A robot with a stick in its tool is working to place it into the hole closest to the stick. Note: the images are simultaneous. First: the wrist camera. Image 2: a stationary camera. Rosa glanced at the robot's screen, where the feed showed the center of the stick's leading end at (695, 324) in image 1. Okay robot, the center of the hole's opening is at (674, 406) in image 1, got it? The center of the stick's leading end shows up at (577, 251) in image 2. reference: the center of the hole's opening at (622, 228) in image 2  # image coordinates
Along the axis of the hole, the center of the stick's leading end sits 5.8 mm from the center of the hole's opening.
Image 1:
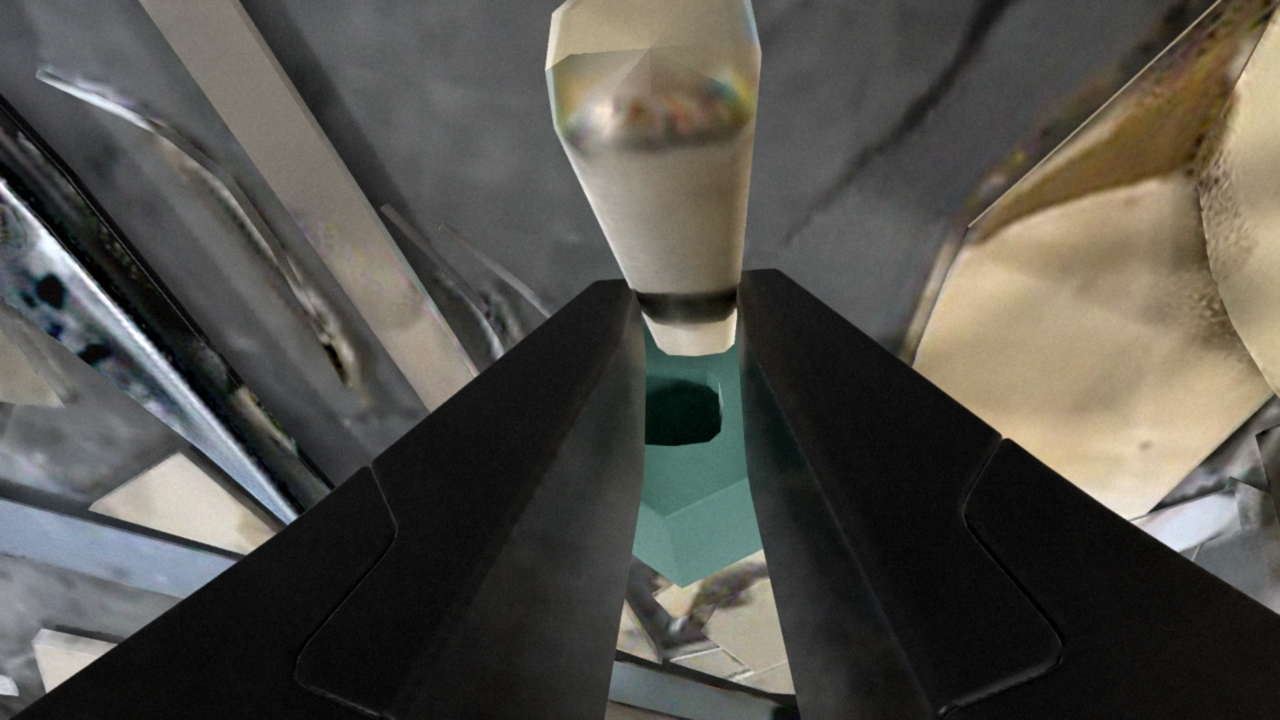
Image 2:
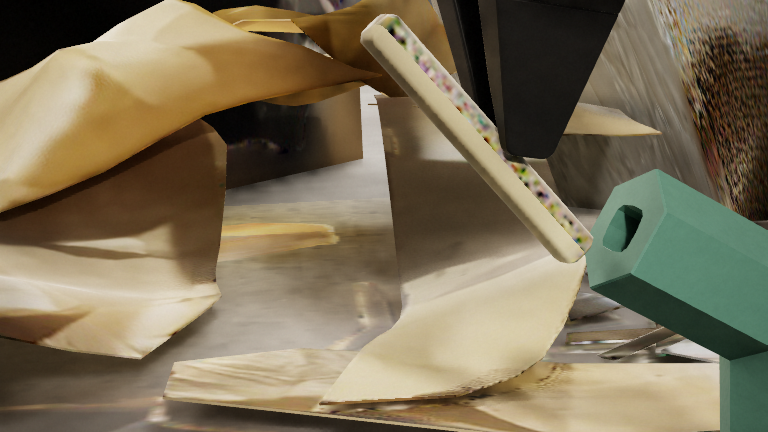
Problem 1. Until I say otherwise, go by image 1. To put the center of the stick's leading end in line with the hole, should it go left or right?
Left

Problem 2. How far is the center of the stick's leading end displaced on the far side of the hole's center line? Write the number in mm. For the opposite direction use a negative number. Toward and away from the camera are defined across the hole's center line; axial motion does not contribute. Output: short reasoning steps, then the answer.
Image 1: leading end at (695, 324), hole at (674, 406)
Image 2: leading end at (577, 251), hole at (622, 228)
Let g be the gap along the axis, d the offset away from image 1's camera, and s the offset to the right in image 1
s ≈ 4.0 mm
In image 1 it looks 10.4 mm out along the axis: 0.41 g + 0.91 d - 0.04 s = 10.4
In image 2 it looks 6.3 mm out along the axis: 0.88 g - 0.08 d + 0.46 s = 6.3
Solving: g = 5.9 mm, d = 9.0 mm
Answer: 9.0

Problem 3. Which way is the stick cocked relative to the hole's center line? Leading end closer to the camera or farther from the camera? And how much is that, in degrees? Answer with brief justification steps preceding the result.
Leading end at (695, 324)
50 mm back along its center line: (673, 194)
If it were straight, that would be at (671, 9)
The difference has a component of 157.4 px closer to the camera
At about 9.77 px/mm, that's 157.4 / 9.77 = 16.1 mm
Its tail end leans asin(16.1 / 50) = 19° that way, so its leading end points farther from the camera
Answer: 19 deg farther

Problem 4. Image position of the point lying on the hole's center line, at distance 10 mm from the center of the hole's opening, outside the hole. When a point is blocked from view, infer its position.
(669, 373)

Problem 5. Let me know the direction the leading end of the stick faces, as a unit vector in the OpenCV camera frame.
[0.10, 0.14, 0.98]

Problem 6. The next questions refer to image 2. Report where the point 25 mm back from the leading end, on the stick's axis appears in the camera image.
(508, 174)

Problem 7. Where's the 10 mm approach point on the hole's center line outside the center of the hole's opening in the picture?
(587, 209)

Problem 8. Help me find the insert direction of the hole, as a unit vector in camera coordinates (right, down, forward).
[0.84, 0.43, 0.33]

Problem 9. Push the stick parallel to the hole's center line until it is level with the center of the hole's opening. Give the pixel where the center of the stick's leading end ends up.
(597, 262)

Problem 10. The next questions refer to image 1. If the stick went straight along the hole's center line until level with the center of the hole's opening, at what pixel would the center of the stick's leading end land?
(696, 344)

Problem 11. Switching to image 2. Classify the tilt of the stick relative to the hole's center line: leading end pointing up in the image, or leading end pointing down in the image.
Down

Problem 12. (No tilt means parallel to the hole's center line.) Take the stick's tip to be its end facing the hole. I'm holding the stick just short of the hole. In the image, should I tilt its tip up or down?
Up
